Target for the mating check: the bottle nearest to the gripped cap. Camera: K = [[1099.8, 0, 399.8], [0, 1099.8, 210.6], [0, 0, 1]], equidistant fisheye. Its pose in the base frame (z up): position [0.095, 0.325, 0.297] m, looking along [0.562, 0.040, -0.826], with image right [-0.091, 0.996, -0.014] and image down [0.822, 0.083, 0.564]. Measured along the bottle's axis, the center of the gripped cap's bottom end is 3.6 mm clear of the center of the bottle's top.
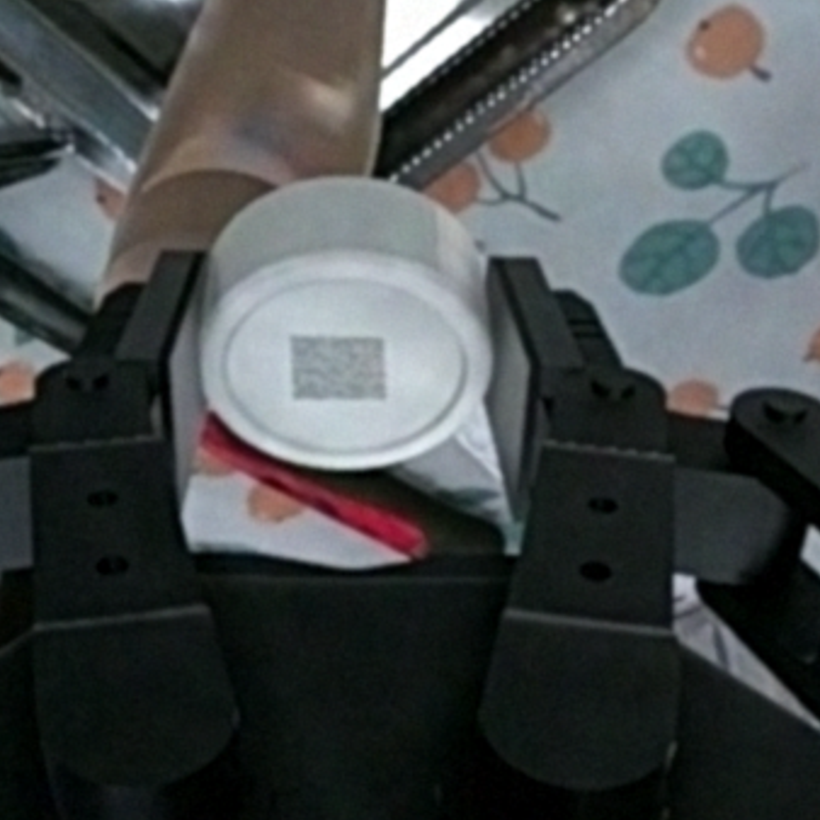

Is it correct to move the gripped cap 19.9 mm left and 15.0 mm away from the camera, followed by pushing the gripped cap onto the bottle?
No. Swing the gripped cap's rear end 3.1 degrees left, pivoting on its leading end. Then make that move, and guide it straight on.
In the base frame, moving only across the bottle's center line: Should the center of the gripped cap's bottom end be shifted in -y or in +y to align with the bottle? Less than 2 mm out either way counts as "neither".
-y
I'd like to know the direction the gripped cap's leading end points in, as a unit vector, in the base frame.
[-0.02, -0.05, -1.00]
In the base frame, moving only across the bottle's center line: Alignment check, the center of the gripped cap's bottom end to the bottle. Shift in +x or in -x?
+x
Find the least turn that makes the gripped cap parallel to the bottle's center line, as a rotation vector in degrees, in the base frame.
[3, -1, 0]
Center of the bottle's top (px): (206, 328)
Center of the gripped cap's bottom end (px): (344, 290)
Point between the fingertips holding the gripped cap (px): (348, 330)
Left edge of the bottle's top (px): (93, 307)
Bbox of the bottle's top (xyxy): [95, 234, 321, 409]
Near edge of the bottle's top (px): (217, 235)
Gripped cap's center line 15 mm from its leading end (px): (344, 359)
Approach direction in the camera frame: [0.01, -0.56, 0.83]
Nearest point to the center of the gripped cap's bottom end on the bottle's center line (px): (203, 342)
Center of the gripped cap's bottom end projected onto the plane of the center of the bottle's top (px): (345, 275)
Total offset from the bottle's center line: 25.0 mm
